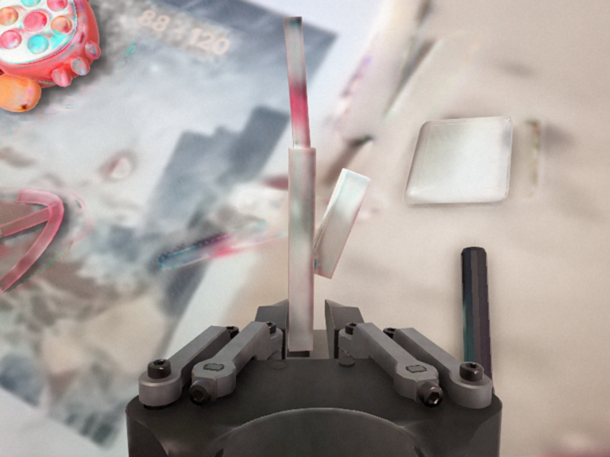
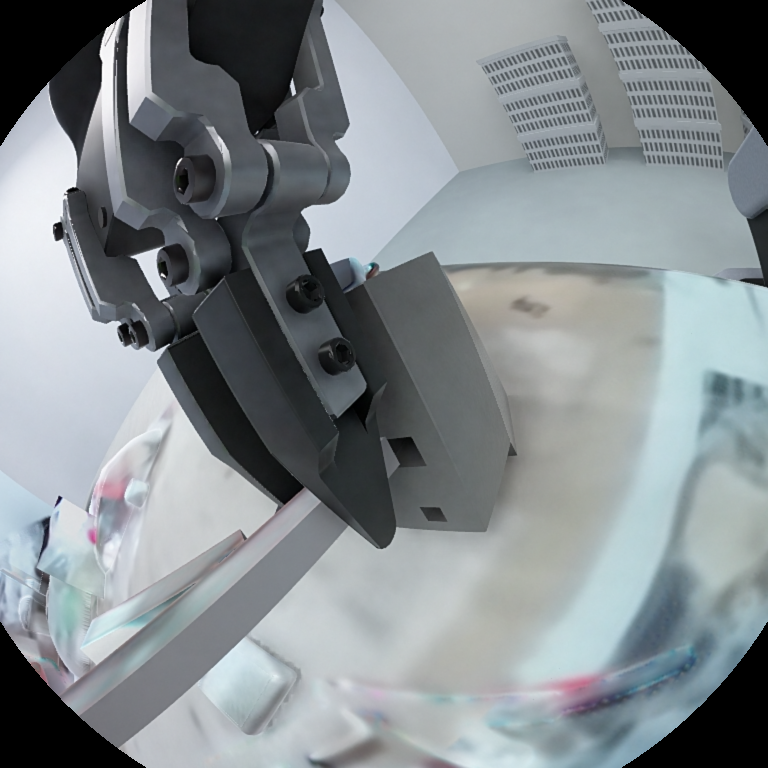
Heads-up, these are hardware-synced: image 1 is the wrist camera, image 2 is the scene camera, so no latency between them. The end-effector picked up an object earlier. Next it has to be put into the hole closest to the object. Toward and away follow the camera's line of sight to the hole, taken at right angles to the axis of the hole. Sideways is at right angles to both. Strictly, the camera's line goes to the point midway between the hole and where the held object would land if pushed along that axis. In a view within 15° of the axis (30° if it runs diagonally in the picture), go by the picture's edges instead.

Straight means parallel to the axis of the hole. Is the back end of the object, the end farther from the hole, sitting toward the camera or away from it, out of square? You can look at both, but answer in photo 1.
Toward the camera
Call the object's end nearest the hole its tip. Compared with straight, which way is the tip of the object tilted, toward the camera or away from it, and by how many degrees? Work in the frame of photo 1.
Away from the camera, 7°
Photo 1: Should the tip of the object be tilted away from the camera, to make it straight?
No
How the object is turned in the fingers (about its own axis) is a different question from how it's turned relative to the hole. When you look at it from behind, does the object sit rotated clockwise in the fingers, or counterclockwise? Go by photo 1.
counterclockwise
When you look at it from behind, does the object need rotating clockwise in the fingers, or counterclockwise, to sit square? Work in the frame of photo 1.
clockwise
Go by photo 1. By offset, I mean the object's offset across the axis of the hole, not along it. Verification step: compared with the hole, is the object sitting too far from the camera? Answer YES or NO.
NO
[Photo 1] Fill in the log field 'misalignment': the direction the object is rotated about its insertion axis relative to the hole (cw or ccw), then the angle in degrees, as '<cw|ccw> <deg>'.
ccw 4
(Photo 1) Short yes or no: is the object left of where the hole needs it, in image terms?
No
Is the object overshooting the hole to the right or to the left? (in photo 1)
right
